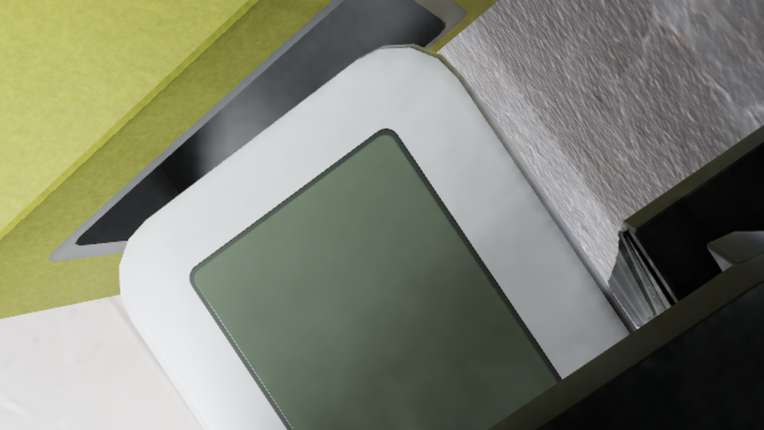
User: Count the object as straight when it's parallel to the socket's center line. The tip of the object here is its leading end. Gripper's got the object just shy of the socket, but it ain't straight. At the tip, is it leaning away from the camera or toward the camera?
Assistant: Away
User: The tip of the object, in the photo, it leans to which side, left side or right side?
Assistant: right
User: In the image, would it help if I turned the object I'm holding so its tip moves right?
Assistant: No
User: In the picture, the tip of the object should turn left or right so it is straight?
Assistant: left
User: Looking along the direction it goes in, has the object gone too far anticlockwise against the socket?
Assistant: No
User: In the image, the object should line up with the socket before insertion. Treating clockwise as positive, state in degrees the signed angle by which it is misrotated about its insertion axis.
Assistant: +7°
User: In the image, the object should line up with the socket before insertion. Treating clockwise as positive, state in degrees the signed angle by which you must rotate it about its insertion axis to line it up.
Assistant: -7°
